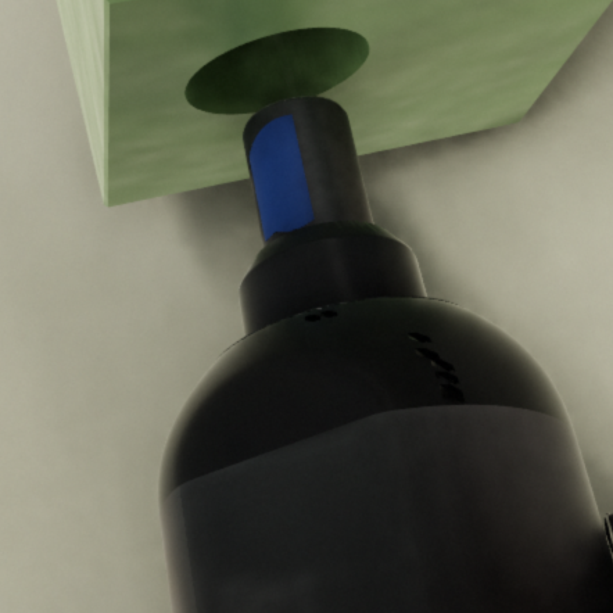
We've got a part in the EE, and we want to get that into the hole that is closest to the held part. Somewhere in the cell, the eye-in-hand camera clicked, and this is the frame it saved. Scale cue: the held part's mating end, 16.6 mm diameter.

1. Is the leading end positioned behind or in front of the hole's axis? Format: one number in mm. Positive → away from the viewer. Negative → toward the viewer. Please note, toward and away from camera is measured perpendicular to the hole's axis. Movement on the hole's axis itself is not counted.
6.6

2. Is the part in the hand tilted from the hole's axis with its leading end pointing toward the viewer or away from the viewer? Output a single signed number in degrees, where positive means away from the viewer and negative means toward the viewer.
12

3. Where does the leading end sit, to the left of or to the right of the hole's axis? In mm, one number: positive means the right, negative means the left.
0.2
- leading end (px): [294, 124]
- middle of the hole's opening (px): [278, 73]
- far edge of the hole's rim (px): [287, 105]
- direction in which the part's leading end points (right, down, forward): [-0.19, -0.85, 0.49]
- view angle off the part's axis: 58 deg
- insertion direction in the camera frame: [-0.27, -0.92, 0.30]
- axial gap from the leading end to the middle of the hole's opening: 2.9 mm
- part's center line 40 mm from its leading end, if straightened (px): [413, 540]
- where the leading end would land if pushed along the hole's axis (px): [286, 97]
